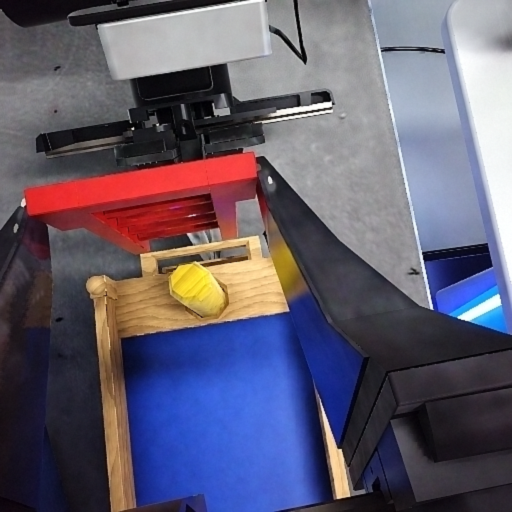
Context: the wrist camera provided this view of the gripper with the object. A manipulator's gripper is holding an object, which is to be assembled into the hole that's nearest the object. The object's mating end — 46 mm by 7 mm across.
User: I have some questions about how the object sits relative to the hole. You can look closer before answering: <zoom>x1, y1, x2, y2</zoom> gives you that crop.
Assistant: <zoom>20, 60, 310, 350</zoom>
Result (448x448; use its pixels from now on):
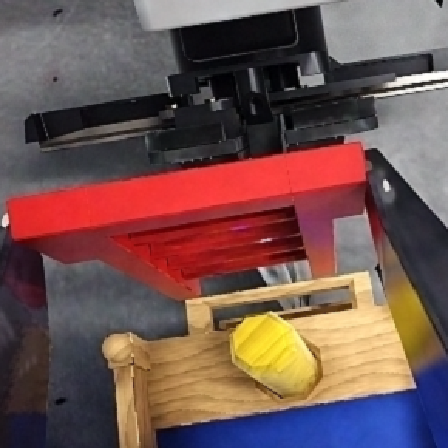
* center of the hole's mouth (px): (279, 305)
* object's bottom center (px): (257, 277)
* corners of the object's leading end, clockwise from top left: (181, 282), (329, 257), (332, 272), (184, 298)
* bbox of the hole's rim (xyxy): [203, 280, 354, 329]
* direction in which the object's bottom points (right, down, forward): [-0.03, 0.11, 0.99]
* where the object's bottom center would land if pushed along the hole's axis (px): (272, 299)
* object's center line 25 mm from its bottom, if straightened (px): (240, 254)
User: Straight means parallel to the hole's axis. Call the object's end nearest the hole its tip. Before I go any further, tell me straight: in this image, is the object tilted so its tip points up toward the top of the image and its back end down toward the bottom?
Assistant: Yes
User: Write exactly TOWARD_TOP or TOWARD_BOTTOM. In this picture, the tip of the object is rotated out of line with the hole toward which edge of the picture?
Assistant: TOWARD_TOP
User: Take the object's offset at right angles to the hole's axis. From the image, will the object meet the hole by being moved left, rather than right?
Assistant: No
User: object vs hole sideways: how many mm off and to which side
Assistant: 2 mm, left
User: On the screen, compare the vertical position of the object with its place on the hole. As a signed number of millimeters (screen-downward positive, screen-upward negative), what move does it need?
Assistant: +2 mm
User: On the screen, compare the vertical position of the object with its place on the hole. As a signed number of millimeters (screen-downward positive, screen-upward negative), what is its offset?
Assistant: -2 mm
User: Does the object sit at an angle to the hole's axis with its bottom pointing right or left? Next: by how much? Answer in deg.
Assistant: 3.7° left
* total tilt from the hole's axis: 7.1°
